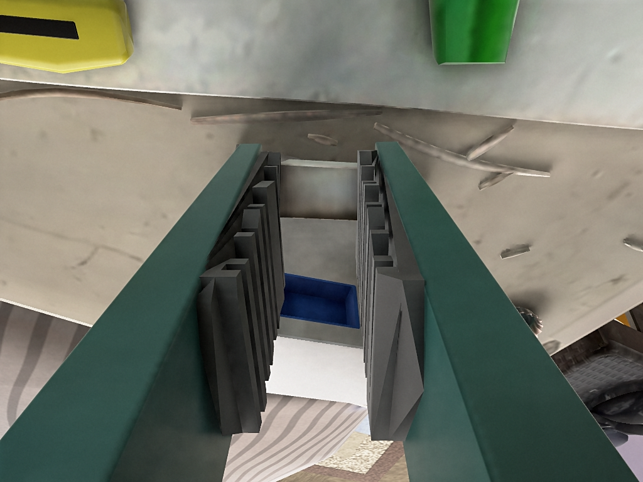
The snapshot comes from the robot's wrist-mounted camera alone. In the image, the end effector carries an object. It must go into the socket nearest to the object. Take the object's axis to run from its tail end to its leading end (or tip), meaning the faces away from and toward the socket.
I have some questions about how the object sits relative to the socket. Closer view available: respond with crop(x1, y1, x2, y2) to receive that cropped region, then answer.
crop(170, 140, 440, 410)
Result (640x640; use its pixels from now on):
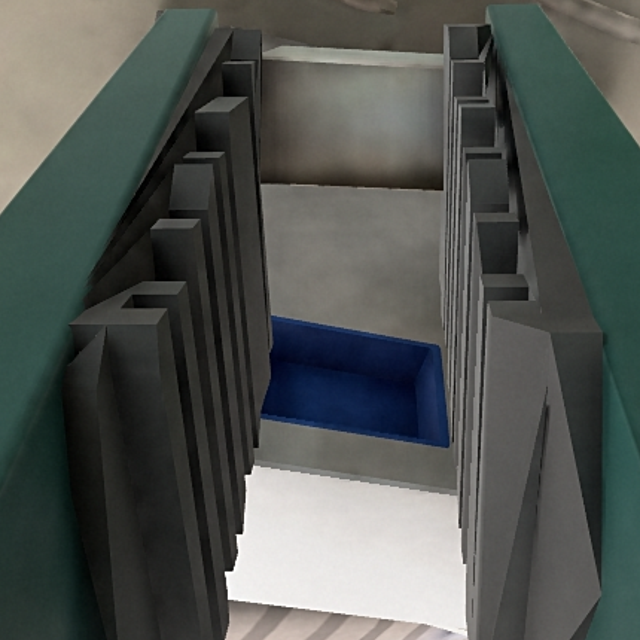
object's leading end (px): (361, 175)
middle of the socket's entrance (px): (343, 377)
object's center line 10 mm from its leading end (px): (363, 56)
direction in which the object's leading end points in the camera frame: [-0.01, 0.96, 0.27]
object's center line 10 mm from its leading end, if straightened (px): (394, 78)
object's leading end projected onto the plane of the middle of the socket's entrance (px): (295, 368)

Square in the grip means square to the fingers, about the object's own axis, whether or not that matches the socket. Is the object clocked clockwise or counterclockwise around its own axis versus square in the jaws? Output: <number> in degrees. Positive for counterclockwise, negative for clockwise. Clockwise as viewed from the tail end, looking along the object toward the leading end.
-8

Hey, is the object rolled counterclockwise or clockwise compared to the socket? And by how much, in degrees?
clockwise, 13°

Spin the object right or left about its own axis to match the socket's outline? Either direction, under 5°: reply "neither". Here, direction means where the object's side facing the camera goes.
right

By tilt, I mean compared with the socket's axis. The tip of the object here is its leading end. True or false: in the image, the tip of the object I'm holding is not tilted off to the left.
True

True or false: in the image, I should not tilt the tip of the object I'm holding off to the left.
False

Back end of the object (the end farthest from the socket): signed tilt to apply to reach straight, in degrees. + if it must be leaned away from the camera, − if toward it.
-23°

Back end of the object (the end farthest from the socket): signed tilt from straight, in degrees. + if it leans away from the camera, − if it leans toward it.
23°

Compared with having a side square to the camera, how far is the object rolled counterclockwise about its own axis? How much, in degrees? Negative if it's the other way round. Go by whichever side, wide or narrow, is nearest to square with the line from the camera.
-8
